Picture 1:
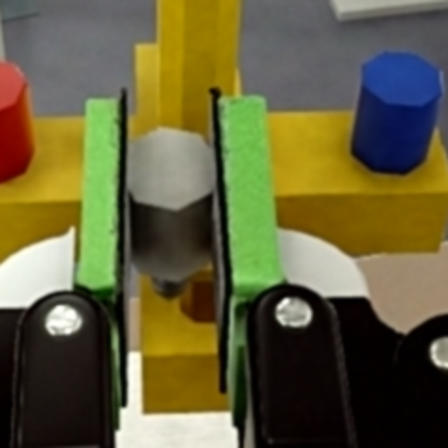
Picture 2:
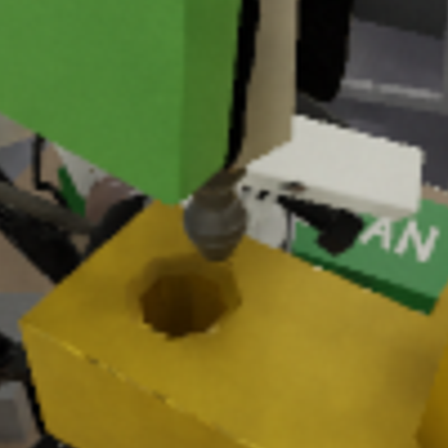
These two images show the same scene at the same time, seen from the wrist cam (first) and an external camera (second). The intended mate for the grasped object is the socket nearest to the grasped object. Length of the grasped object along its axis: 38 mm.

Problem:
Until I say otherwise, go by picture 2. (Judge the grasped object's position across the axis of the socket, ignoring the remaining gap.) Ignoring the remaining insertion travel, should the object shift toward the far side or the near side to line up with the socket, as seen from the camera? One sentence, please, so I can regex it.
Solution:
It should shift toward the near side.
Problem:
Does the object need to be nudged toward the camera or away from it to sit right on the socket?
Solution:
Toward it
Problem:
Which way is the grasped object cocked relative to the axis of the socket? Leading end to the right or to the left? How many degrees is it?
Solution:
Right, 3°
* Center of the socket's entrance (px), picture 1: (203, 296)
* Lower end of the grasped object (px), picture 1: (169, 292)
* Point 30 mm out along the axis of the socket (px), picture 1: (209, 191)
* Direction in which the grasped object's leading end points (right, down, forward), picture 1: [0.00, 0.70, 0.71]
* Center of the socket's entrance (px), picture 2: (183, 294)
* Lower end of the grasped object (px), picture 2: (217, 252)
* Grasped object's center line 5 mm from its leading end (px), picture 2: (215, 218)
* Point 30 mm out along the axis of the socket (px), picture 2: (177, 50)
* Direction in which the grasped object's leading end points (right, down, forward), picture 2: [-0.05, 0.76, 0.65]
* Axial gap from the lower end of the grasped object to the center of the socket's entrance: 1.4 mm
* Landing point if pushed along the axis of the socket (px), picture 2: (217, 260)
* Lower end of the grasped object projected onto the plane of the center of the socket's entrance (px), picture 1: (169, 297)
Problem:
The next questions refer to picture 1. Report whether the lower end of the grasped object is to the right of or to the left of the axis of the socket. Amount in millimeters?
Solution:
Left, 6.3 mm
